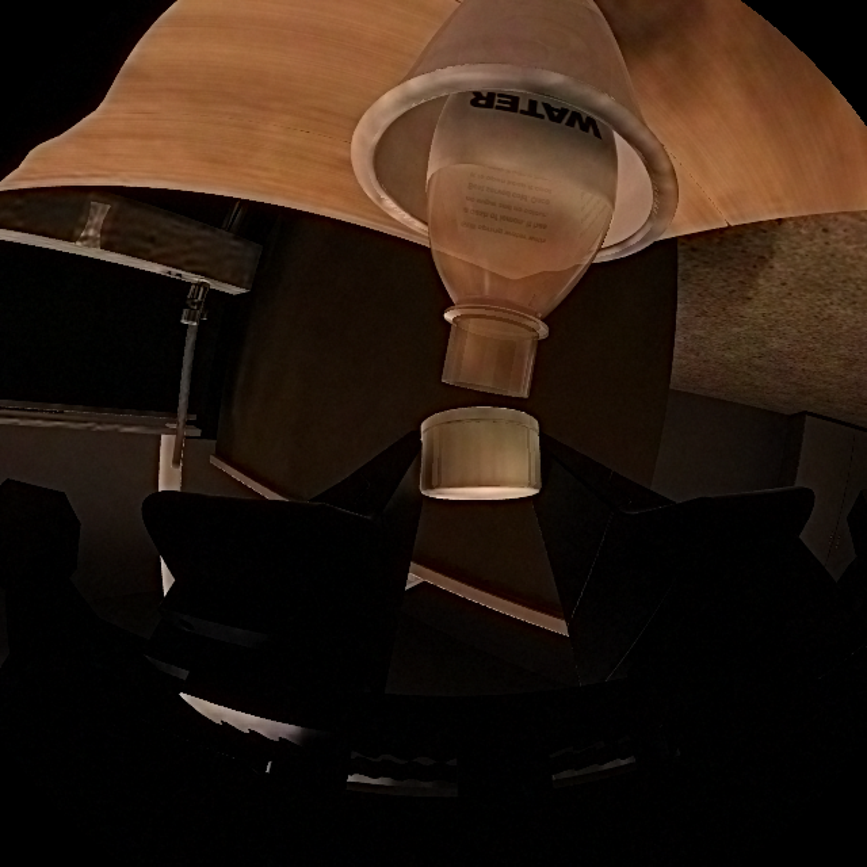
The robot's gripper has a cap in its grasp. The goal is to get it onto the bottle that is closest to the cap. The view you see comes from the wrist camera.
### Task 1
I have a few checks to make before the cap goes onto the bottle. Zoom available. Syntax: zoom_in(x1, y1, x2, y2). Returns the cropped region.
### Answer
zoom_in(390, 360, 590, 560)
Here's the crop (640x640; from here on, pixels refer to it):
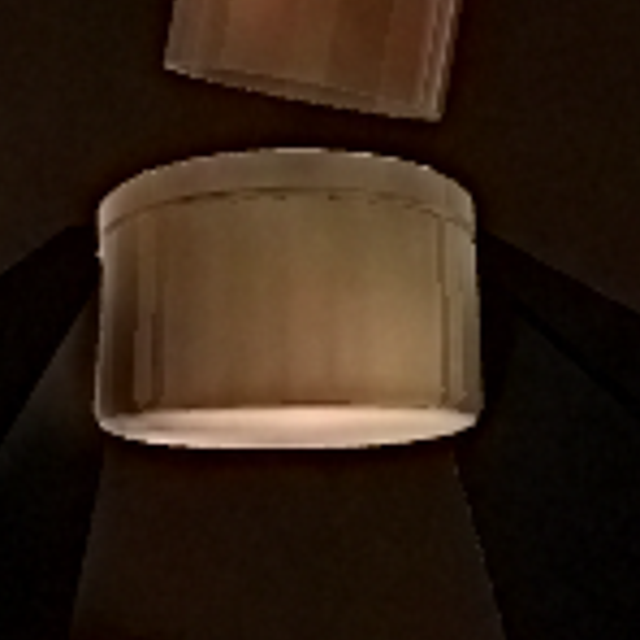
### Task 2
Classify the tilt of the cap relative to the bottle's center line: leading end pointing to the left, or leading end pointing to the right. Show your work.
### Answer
Leading end at (285,211)
10 mm back along its center line: (287,325)
If it were straight, that would be at (263,324)
The difference has a component of 23.5 px to the right
At about 11.6 px/mm, that's 23.5 / 11.6 = 2.0 mm
Its rear end leans asin(2.0 / 10) = 12° that way, so its leading end points to the left
Final answer: Left
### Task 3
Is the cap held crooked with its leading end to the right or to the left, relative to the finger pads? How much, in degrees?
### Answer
0 deg
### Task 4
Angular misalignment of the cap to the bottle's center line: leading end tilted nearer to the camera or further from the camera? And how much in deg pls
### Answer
19 deg further
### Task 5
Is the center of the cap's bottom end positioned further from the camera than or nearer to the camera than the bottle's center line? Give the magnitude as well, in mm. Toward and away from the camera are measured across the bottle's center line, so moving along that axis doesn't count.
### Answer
Can't tell exactly from this view: probably between 8.0 mm nearer and 13.0 mm further. A closer look or another angle would help.
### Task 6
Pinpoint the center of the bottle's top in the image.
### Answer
(302,92)
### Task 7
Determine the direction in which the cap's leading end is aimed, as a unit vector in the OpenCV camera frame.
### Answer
[0.02, -0.96, 0.27]
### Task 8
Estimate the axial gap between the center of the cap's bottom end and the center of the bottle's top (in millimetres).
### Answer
10.4
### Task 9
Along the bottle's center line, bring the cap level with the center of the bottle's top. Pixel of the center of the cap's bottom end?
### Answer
(308,93)
